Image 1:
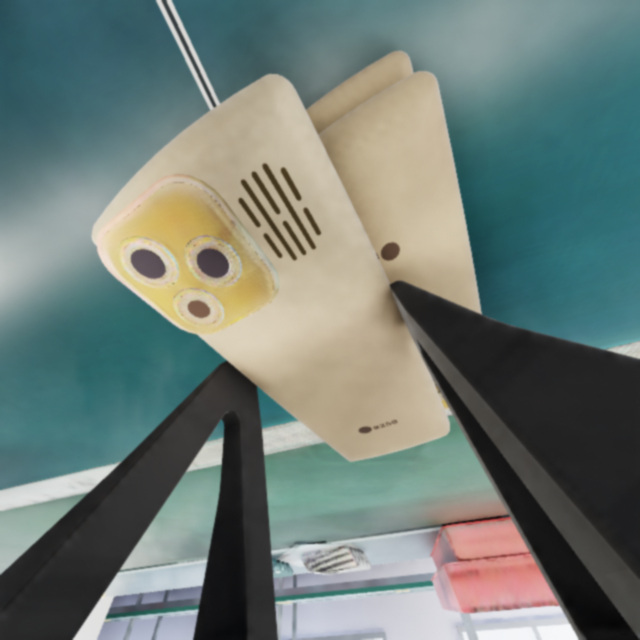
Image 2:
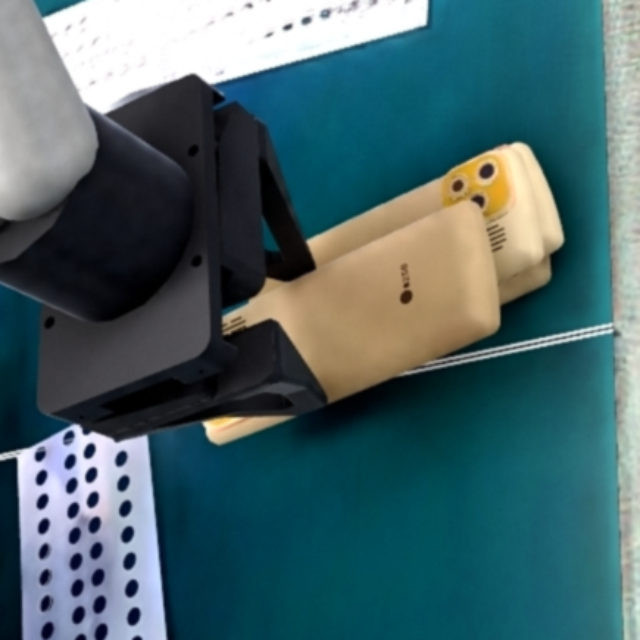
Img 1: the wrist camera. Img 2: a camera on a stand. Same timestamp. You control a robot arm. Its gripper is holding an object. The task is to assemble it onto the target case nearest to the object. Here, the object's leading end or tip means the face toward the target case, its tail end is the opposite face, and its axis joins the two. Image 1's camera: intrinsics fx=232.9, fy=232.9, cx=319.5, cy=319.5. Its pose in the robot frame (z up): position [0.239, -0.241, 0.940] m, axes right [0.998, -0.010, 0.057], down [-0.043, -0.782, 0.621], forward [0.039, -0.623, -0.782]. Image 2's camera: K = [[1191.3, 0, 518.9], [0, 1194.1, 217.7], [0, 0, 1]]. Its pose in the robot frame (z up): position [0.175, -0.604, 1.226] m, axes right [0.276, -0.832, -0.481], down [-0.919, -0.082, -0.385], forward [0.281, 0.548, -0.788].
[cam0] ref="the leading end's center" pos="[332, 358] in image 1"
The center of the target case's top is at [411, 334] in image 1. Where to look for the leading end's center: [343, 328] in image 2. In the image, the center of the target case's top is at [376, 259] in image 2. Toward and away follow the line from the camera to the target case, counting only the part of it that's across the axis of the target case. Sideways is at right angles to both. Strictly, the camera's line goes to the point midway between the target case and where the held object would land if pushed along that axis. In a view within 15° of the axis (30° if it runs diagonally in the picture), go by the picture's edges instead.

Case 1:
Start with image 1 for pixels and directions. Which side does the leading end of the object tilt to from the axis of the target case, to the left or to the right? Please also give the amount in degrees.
1 degree right
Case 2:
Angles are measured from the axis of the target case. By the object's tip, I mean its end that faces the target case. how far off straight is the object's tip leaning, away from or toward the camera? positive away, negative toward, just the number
+2°
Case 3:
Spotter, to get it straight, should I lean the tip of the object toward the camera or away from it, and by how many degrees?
Toward the camera, 2°
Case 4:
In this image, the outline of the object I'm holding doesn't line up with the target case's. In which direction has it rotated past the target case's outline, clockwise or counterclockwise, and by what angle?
Clockwise, 2°.
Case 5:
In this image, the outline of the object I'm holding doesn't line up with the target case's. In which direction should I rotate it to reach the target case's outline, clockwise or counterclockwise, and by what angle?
Counterclockwise, 2°.
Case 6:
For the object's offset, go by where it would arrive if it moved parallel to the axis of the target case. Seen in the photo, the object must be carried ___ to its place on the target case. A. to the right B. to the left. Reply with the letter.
A
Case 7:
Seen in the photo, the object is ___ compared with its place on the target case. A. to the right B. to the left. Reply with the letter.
B
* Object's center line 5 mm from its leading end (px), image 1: [333, 369]
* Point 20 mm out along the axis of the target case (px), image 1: [435, 378]
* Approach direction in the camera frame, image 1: [-0.06, -0.62, 0.78]
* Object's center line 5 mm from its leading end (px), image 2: [335, 324]
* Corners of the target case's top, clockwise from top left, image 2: [245, 271], [503, 142], [528, 245], [254, 373]
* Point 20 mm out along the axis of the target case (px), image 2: [346, 240]
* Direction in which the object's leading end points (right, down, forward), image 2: [0.51, 0.37, 0.78]
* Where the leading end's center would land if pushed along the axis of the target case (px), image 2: [355, 334]
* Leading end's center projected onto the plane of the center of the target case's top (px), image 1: [330, 342]
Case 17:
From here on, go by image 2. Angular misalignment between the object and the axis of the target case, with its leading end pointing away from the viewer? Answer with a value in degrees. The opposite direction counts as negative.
-1
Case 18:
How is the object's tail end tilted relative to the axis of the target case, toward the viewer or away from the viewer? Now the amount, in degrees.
1 degree away
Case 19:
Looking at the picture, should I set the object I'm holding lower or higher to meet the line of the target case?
higher
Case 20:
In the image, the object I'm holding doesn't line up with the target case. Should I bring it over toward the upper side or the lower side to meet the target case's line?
upper
